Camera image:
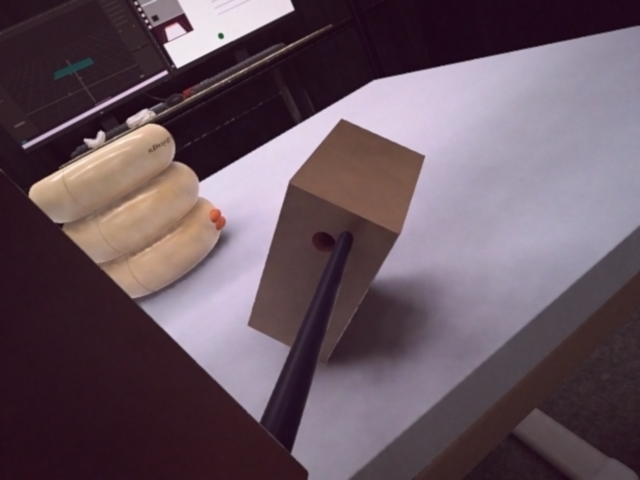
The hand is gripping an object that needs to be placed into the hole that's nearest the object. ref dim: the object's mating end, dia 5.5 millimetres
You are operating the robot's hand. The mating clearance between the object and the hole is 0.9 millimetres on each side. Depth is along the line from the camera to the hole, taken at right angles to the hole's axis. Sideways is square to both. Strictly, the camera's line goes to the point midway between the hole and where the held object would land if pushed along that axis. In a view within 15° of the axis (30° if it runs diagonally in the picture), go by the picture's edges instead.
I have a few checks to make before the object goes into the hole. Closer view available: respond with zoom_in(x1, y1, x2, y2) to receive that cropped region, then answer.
zoom_in(290, 180, 430, 320)
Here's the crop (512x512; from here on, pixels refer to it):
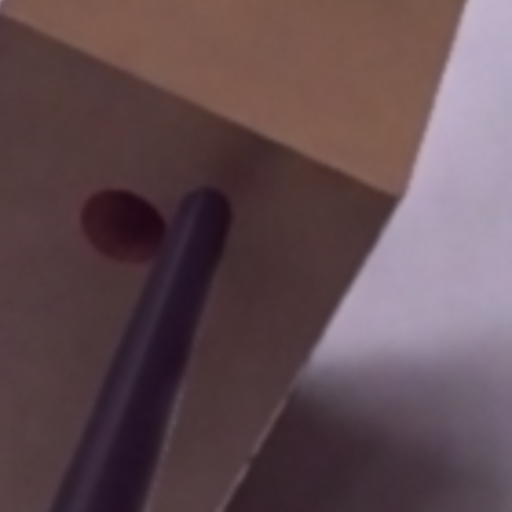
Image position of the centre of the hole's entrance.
(123, 227)
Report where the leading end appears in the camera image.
(209, 199)
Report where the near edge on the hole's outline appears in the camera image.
(139, 195)
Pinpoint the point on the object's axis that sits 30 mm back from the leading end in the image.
(110, 479)
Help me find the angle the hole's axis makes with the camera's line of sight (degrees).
41.1°
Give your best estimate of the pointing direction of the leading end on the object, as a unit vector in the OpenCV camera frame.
[0.25, -0.57, 0.78]
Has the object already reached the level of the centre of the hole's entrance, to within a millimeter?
Yes
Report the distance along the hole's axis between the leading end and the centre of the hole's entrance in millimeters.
0.8 mm
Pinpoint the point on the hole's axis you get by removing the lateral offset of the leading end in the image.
(120, 233)
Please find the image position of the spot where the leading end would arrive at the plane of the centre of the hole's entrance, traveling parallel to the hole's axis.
(212, 193)
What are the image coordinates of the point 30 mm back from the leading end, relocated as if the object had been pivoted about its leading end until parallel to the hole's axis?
(72, 477)
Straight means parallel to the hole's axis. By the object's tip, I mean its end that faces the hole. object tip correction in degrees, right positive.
3.9
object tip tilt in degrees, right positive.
-3.9
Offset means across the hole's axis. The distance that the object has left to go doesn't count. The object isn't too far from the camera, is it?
No, it isn't.
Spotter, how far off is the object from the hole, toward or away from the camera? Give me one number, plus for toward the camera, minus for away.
+7.2 mm
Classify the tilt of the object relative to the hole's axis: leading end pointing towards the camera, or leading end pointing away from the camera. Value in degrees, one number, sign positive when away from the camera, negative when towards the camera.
2.6
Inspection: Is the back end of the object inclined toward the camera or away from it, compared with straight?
The back end is inclined 2.6° toward the camera.
